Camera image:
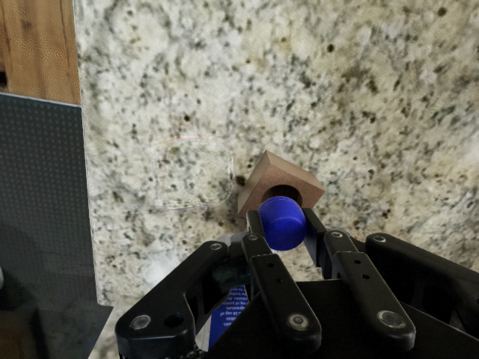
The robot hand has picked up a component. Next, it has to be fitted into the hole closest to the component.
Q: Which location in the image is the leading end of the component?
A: (278, 213)

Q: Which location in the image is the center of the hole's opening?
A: (281, 203)

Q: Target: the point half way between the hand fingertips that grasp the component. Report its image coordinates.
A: (278, 222)

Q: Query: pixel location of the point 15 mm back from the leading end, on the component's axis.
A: (281, 227)

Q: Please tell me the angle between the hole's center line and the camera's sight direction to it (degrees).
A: 32

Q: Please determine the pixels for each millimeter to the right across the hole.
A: 1.3

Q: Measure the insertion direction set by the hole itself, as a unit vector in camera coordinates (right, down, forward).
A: [-0.01, -0.42, 0.91]

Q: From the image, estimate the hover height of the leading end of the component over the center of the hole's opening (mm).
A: 22

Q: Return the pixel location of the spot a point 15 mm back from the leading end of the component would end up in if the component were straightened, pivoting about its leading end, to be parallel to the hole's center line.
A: (281, 226)

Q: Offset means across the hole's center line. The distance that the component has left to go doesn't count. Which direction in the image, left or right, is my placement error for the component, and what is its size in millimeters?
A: Left, 5 mm

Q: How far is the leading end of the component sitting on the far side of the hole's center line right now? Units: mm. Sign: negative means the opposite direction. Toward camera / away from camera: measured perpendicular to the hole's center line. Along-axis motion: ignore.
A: -6

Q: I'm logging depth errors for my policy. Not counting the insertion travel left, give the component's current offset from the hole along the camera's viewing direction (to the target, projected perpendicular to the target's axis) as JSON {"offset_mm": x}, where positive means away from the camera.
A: {"offset_mm": -6}
